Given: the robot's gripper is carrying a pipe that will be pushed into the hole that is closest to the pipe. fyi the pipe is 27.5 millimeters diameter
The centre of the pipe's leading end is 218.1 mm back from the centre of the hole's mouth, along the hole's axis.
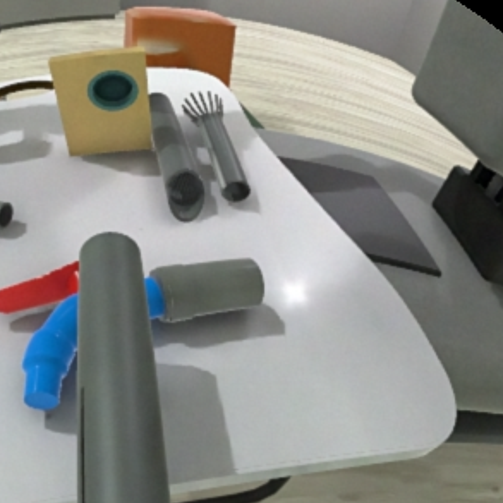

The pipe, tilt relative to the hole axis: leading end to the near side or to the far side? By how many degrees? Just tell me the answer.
5° to the far side

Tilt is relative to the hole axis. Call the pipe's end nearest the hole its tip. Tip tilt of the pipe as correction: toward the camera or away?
As correction, the tip should be tilted 5° toward the camera.

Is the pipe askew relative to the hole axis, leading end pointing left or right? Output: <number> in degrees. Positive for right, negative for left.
-1

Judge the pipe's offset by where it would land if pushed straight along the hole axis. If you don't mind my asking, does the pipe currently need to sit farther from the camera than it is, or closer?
closer

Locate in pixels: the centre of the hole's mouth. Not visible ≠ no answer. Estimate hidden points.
(112, 91)

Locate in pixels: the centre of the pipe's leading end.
(109, 256)

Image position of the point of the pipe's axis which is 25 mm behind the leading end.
(111, 289)

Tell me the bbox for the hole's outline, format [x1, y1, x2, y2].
[92, 74, 133, 107]

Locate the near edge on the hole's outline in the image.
(112, 74)

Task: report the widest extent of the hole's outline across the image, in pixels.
41

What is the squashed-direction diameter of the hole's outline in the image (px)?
33

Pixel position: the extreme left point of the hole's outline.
(92, 91)

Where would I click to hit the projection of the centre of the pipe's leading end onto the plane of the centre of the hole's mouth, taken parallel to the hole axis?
(107, 101)
